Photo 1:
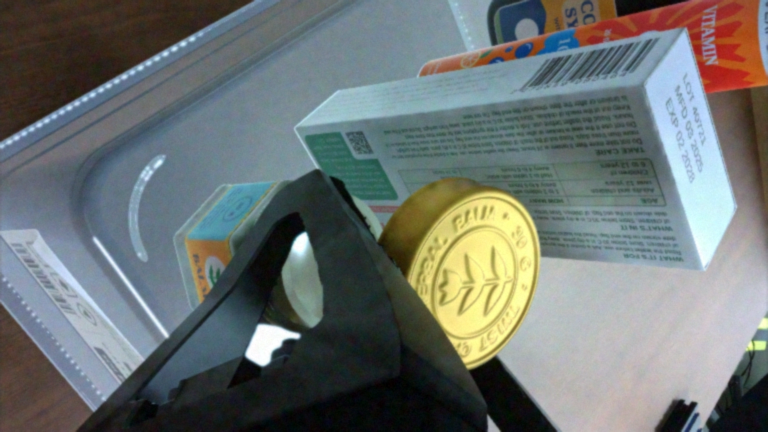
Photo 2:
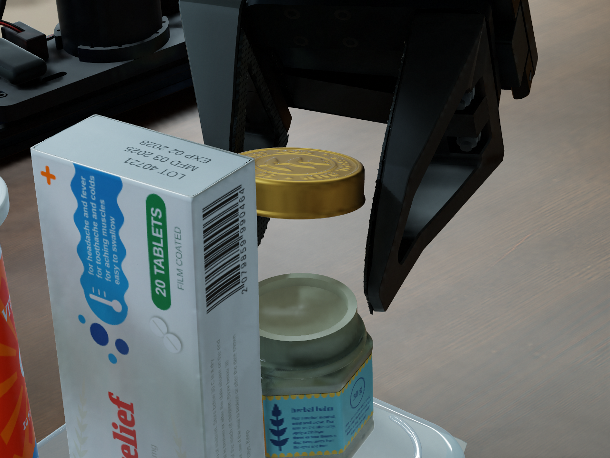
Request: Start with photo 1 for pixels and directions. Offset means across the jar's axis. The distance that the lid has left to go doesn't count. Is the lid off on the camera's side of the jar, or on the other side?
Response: the camera's side

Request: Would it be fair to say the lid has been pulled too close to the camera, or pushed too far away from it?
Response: pulled

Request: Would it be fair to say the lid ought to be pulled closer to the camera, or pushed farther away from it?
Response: pushed

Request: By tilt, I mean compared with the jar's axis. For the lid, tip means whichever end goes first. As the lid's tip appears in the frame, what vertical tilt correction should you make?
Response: Tip tilted down

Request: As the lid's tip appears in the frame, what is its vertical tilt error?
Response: Tip tilted up

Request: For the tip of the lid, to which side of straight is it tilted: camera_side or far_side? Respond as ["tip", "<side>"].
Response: ["tip", "far_side"]

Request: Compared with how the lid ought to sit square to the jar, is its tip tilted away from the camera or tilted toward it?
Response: Away from the camera

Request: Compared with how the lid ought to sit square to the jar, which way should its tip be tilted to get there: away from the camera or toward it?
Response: Toward it
